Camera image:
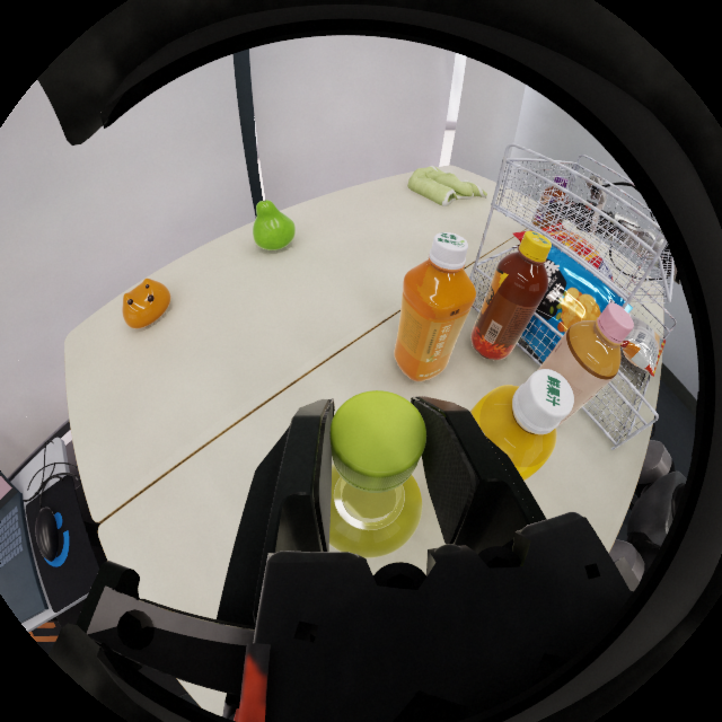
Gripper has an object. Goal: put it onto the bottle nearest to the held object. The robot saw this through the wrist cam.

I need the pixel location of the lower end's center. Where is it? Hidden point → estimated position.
(375, 452)
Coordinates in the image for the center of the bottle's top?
(371, 488)
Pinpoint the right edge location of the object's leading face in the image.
(417, 451)
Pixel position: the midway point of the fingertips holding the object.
(372, 400)
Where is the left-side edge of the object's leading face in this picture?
(332, 451)
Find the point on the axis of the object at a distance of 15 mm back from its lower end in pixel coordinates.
(378, 433)
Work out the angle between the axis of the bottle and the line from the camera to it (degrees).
12°
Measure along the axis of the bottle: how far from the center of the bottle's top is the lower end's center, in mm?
Hard to tell when looking along the axis: about 10 to 23 mm. A side view would settle it.
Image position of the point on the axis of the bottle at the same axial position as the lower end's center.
(373, 478)
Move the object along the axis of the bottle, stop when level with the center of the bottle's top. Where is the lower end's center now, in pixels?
(372, 466)
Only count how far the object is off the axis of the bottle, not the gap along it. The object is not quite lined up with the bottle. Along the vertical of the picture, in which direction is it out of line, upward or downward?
Upward
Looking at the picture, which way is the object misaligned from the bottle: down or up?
Up
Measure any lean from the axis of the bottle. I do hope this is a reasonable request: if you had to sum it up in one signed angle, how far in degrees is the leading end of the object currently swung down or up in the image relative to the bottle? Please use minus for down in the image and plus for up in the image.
-4°
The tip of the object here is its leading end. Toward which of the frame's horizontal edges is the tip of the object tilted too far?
Toward the bottom edge
